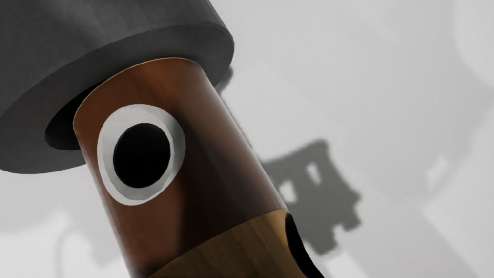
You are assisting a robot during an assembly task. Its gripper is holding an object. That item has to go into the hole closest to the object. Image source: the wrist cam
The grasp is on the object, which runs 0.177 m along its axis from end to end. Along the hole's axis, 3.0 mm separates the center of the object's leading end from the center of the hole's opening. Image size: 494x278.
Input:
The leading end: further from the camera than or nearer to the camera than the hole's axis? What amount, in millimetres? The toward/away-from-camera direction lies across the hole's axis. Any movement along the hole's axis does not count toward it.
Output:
5 mm nearer

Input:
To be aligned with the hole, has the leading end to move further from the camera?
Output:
Yes

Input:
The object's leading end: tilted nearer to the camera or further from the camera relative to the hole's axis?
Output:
Further

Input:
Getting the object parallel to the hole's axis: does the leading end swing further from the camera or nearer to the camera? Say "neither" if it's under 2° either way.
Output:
Nearer

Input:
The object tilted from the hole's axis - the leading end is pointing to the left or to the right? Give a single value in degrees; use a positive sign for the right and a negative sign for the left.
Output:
1

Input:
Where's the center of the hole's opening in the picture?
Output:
[122, 110]

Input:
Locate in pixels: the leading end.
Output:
[142, 106]

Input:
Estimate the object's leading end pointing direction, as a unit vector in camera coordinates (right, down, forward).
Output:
[-0.43, -0.78, 0.45]

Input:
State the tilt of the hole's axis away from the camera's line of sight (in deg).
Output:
68

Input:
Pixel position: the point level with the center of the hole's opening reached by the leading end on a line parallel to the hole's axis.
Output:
[136, 94]
